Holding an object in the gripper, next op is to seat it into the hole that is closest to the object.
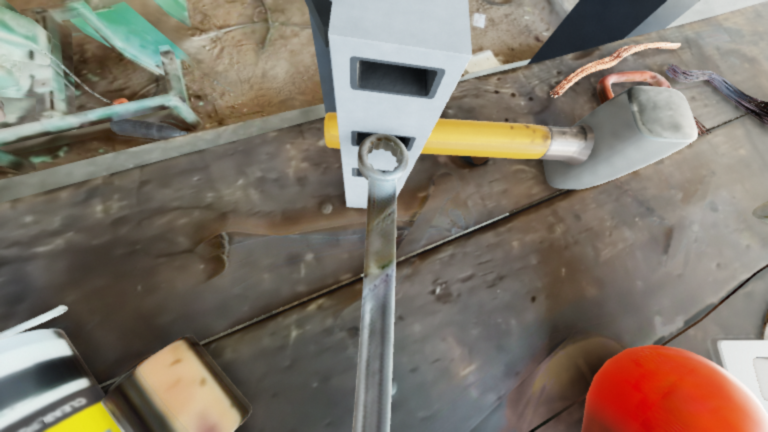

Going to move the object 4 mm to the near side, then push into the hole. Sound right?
Not yet. That move goes the wrong way. Move the object 4 mm to the far side. Then push it straight in.
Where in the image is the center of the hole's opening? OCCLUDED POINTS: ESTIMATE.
(382, 141)
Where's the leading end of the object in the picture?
(383, 137)
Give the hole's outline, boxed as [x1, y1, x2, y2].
[356, 132, 411, 150]
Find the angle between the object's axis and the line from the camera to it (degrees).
56
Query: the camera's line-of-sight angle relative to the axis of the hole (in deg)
58
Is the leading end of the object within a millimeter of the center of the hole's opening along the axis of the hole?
Yes
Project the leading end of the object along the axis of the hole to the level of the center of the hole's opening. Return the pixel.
(383, 137)
